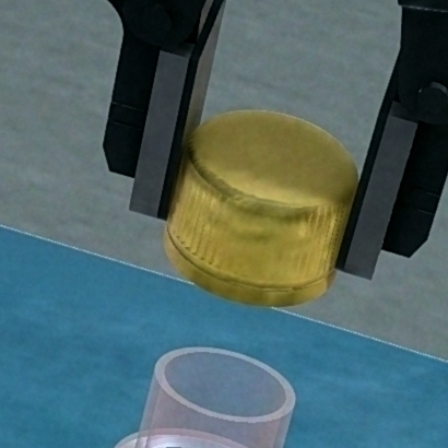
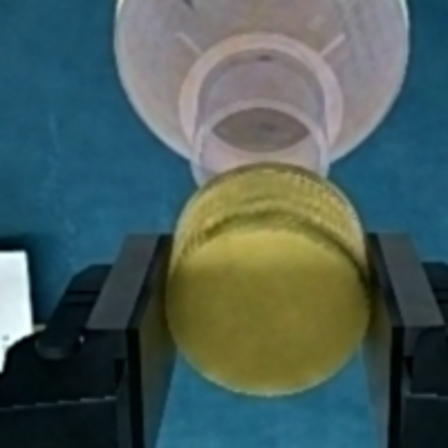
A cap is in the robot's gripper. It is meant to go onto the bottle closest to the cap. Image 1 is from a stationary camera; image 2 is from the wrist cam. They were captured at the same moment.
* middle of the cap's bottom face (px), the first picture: [250, 252]
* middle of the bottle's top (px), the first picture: [225, 383]
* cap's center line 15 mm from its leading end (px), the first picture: [267, 182]
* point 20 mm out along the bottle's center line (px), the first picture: [252, 284]
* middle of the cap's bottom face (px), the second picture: [269, 249]
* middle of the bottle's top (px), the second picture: [260, 161]
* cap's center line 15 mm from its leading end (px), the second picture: [268, 294]
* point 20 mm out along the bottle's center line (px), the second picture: [257, 222]
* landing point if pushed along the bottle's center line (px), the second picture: [270, 170]
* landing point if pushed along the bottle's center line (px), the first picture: [216, 375]
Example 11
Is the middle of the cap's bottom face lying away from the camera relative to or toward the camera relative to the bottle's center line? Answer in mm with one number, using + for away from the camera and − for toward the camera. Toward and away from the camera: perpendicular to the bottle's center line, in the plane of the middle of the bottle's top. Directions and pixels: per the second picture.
1.9
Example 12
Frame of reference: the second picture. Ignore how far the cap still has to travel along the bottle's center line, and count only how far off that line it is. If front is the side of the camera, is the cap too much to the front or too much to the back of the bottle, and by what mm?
Too much to the back, 1.9 mm.
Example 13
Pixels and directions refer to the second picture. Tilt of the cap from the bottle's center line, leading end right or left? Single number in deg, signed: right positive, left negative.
0
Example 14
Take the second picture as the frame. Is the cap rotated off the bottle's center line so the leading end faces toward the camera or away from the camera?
away
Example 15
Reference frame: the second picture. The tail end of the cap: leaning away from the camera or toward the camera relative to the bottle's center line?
toward
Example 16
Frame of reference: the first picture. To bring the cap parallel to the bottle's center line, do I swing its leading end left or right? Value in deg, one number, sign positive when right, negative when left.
-1
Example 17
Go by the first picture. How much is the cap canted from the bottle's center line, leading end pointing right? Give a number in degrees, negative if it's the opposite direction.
1
